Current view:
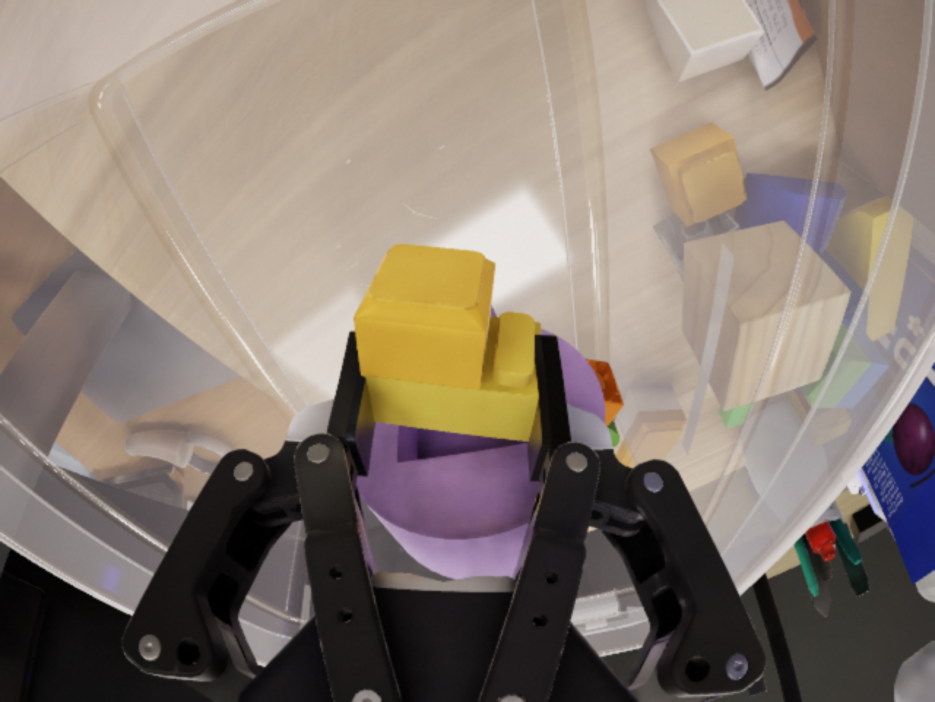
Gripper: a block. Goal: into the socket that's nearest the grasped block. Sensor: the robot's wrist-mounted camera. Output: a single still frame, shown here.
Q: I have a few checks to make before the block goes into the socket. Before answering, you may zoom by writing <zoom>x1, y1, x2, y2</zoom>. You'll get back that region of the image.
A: <zoom>290, 200, 690, 600</zoom>
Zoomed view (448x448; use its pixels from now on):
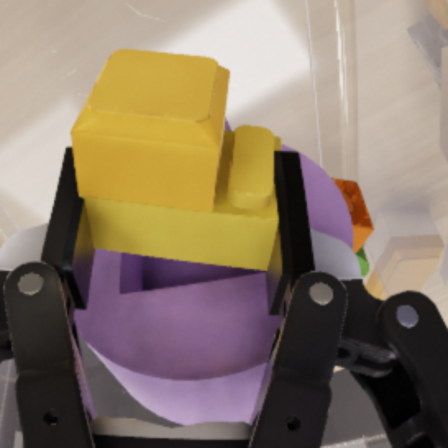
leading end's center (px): [184, 216]
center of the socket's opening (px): [198, 236]
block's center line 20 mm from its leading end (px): [187, 161]
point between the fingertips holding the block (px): [182, 164]
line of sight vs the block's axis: 43°
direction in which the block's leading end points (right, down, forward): [-0.06, 0.75, 0.66]
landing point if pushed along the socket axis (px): [197, 254]
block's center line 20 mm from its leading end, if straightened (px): [167, 165]
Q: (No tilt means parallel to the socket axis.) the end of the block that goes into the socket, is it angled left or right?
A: left
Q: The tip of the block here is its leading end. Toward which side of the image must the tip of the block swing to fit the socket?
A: Right
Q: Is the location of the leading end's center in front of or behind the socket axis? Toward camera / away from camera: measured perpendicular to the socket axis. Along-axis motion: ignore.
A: in front
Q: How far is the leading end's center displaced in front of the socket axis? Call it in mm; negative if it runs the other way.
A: 6
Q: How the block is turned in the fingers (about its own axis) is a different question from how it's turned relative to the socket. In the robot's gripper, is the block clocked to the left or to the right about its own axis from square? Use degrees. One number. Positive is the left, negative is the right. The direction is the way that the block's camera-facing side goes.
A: 6
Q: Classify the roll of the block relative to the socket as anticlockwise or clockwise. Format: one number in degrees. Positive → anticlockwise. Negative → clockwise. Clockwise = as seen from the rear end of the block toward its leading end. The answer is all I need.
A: -10
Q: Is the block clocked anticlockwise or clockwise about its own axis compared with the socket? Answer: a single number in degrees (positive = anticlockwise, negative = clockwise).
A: -10
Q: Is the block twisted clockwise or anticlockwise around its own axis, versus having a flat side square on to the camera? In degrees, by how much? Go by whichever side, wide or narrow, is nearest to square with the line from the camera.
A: 5° clockwise
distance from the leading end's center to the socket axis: 7 mm
